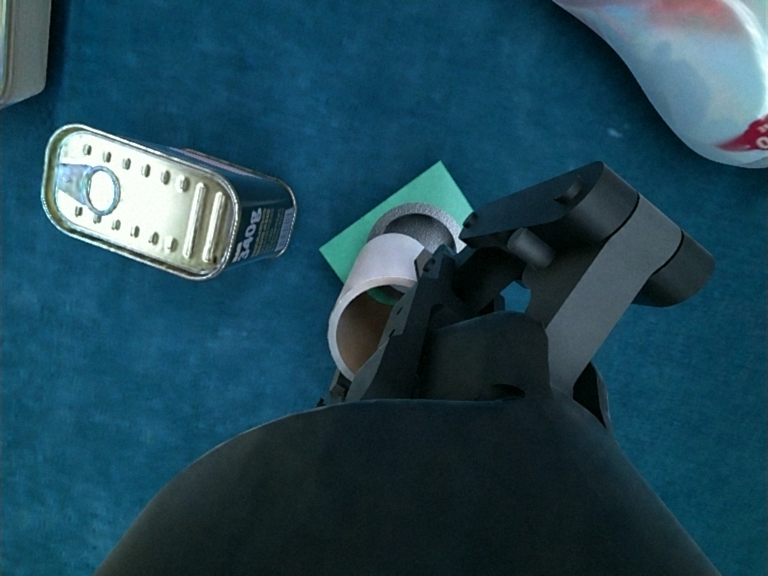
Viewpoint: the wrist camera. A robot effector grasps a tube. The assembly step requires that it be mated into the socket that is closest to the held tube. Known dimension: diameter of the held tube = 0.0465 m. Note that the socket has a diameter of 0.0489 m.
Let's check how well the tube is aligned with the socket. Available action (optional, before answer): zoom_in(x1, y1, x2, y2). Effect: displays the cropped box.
zoom_in(260, 150, 470, 360)
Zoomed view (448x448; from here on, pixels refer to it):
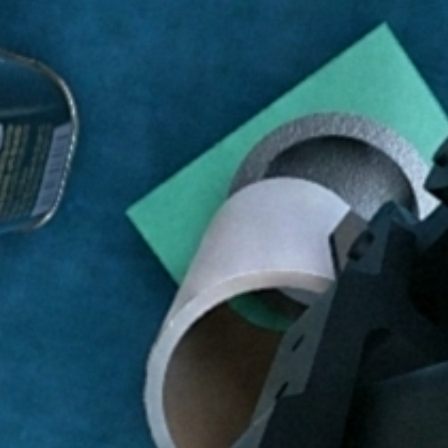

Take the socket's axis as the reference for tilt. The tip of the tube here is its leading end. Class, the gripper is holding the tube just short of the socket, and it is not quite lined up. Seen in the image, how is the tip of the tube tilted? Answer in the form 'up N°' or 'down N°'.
up 4°

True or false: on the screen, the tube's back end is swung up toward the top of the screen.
False

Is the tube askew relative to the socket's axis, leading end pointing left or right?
Left

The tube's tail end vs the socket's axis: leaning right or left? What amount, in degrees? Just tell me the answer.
3 degrees right

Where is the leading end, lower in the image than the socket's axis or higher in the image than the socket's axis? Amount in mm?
10.0 mm lower

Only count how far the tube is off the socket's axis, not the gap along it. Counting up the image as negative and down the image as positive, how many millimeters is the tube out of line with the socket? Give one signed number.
+10.0 mm
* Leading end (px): (285, 261)
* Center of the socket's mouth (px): (332, 223)
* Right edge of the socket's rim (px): (420, 224)
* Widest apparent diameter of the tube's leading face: 167 px
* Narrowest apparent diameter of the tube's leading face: 162 px
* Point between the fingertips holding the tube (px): (301, 359)
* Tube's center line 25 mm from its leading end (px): (284, 286)
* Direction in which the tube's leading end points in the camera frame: [0.03, -0.28, 0.96]

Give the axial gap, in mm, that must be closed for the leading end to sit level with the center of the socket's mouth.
Can't tell exactly from nearly end-on: probably 1 to 26 mm. A side view would settle it.
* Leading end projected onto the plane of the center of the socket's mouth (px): (286, 257)
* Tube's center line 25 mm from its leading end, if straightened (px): (279, 278)
